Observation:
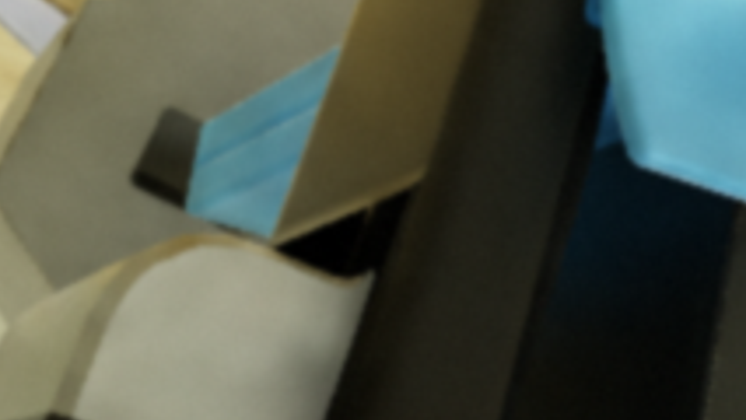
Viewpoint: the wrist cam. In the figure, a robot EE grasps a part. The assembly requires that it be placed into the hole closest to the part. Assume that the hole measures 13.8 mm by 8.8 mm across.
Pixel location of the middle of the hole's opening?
(208, 173)
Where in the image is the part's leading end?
(261, 188)
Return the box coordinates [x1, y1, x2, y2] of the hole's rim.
[127, 103, 285, 242]
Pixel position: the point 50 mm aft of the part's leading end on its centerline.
(630, 18)
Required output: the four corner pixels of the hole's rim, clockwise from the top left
(166, 103), (285, 164), (250, 242), (127, 182)
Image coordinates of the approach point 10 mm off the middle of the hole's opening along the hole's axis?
(235, 160)
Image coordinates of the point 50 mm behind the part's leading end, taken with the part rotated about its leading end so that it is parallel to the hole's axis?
(523, 85)
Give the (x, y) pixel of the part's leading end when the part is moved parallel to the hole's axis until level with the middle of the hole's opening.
(189, 216)
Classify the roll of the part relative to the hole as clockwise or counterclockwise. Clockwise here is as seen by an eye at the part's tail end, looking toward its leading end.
Counterclockwise
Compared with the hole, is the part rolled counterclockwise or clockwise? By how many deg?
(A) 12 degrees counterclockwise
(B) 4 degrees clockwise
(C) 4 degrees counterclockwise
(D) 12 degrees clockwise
A
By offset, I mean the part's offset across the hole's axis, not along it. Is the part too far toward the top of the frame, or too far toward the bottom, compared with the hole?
Too far toward the bottom
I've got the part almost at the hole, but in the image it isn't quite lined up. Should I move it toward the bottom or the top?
top
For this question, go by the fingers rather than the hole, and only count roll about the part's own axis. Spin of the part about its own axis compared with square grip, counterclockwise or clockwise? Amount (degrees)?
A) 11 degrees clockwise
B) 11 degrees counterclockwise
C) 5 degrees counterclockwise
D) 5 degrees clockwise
B
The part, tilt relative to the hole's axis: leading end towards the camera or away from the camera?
Towards
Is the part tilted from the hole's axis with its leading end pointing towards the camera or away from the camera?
Towards
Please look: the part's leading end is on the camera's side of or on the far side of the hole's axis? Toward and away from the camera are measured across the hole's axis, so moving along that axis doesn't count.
Camera's side
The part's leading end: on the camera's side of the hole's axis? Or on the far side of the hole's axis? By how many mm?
Camera's side, 3.4 mm
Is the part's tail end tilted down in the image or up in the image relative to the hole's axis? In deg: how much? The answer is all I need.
Up, 1 degree
